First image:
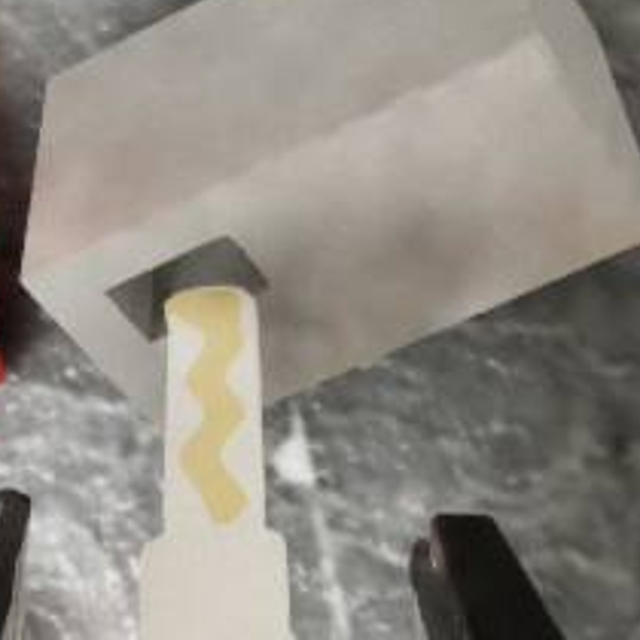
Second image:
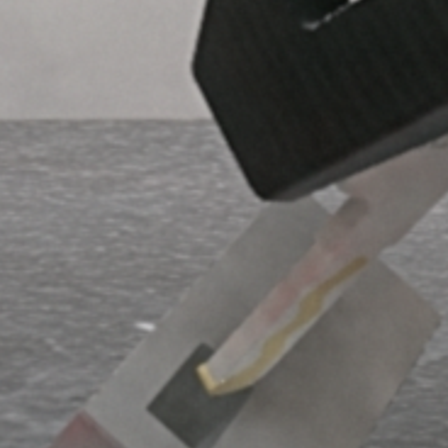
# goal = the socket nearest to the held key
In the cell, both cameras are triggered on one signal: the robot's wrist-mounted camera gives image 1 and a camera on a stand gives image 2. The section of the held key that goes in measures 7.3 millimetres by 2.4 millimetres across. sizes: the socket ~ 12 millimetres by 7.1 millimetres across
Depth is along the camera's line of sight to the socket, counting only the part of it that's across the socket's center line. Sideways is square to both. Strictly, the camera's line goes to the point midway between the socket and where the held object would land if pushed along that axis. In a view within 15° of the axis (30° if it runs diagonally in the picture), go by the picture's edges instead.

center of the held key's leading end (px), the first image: [210, 295]
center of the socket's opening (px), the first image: [188, 289]
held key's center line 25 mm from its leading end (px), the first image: [210, 577]
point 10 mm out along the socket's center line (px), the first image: [186, 390]
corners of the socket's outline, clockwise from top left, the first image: [102, 291], [228, 232], [273, 286], [149, 343]
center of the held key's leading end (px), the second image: [221, 383]
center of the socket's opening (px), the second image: [202, 398]
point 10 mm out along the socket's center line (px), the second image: [258, 342]
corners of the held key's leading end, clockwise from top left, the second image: [188, 379], [241, 366], [253, 386], [200, 400]
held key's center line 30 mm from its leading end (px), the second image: [402, 189]
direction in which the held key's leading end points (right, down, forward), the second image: [-0.61, 0.62, 0.49]
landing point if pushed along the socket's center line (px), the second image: [214, 390]
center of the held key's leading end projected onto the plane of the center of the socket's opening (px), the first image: [210, 282]
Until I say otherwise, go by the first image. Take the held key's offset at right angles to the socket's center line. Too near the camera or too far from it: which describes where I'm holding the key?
Too near the camera.
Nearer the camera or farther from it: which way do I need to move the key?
Farther from it.
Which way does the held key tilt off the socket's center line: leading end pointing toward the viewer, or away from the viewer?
away
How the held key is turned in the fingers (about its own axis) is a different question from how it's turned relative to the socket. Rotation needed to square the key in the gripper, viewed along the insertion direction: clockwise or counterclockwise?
Clockwise
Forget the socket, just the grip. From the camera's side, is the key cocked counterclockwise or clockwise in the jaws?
counterclockwise
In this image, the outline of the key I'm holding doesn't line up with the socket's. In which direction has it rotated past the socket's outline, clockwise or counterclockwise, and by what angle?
Clockwise, 26.7°.
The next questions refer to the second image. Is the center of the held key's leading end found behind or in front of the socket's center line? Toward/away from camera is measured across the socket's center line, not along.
behind
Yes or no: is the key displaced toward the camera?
No
